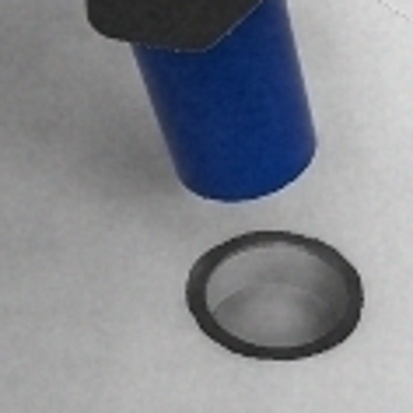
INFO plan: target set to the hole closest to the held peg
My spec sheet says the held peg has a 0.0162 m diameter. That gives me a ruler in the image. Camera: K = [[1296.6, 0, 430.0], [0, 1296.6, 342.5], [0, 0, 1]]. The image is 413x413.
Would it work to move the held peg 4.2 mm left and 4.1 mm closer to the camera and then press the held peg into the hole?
Not yet. That move goes the wrong way. Swing the held peg's upper end 13° right and 2° farther from the camera, pivoting on its leading end. Move the held peg 4.2 mm right and 4.1 mm closer to the camera. Then slide it straight in.
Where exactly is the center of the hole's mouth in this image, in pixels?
[277, 293]
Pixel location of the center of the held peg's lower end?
[245, 152]
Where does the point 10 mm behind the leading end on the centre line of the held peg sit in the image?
[225, 83]
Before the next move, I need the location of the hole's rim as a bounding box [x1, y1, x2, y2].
[205, 242, 348, 347]
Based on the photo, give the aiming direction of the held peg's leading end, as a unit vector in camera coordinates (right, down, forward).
[0.10, 0.61, 0.79]
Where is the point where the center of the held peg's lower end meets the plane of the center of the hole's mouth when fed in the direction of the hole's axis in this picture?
[243, 267]
